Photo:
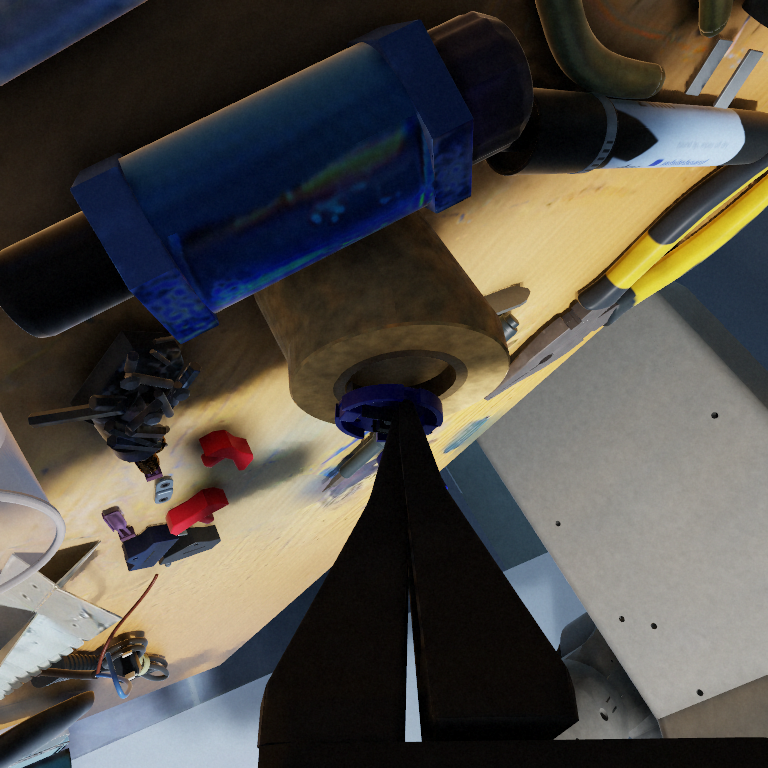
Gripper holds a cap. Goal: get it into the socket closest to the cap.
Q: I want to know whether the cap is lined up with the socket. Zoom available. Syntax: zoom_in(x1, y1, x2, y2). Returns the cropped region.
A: zoom_in(270, 210, 560, 500)
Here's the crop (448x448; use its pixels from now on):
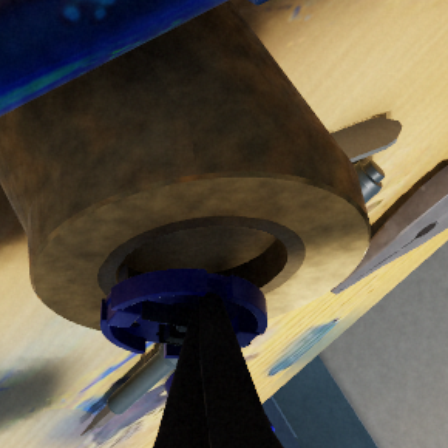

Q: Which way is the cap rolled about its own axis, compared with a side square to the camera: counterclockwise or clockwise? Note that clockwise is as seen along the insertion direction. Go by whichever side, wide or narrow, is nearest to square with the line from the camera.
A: Clockwise

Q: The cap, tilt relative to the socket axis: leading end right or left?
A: Right

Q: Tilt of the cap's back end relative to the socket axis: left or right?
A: Left

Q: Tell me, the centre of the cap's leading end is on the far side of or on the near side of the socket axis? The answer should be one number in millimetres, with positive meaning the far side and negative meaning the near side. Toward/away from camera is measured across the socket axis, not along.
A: -3.0

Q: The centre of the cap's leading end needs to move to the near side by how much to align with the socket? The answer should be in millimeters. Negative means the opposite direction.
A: -3.0
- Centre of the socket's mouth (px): [201, 269]
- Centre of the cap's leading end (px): [183, 279]
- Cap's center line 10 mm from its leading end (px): [184, 334]
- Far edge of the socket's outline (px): [206, 304]
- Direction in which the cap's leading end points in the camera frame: [-0.01, -0.89, 0.46]
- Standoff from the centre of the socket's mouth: 2.9 mm
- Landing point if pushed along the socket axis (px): [180, 264]
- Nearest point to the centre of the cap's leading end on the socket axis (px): [204, 284]
